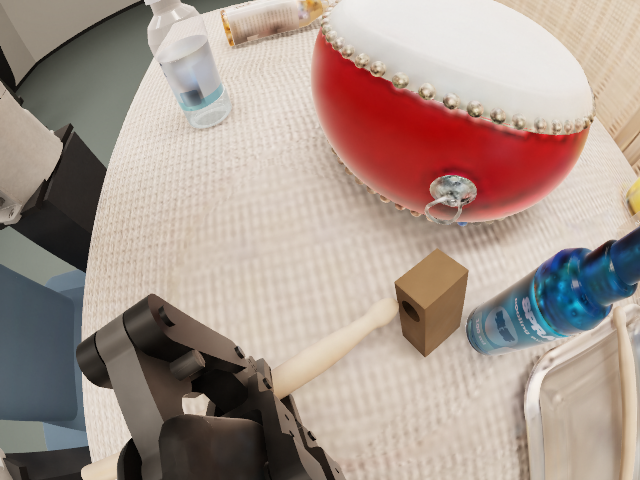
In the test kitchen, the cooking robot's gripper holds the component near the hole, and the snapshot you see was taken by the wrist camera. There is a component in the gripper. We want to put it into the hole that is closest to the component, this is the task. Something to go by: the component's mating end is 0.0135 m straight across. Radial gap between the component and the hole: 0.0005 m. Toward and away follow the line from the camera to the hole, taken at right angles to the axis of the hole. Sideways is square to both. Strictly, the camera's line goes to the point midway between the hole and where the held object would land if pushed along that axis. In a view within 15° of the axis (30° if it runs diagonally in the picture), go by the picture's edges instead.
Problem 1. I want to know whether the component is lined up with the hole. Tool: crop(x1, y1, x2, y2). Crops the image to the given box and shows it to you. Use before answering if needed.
crop(320, 250, 430, 360)
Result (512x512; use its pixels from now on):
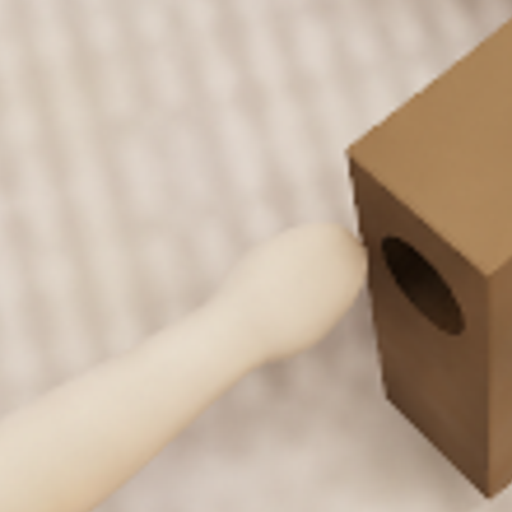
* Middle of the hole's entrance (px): x=422, y=285
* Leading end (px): x=355, y=240
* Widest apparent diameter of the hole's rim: 123 px
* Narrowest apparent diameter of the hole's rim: 39 px
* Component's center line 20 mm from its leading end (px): x=221, y=342
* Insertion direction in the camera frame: [0.82, -0.53, 0.21]
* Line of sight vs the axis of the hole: 71.7°
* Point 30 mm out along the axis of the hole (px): x=217, y=444
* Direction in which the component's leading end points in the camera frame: [0.82, -0.53, 0.22]
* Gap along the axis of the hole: 2.5 mm
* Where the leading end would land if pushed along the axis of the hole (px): x=371, y=228
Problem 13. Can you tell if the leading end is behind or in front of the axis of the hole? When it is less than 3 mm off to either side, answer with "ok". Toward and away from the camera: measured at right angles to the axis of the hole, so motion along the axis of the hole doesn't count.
ok
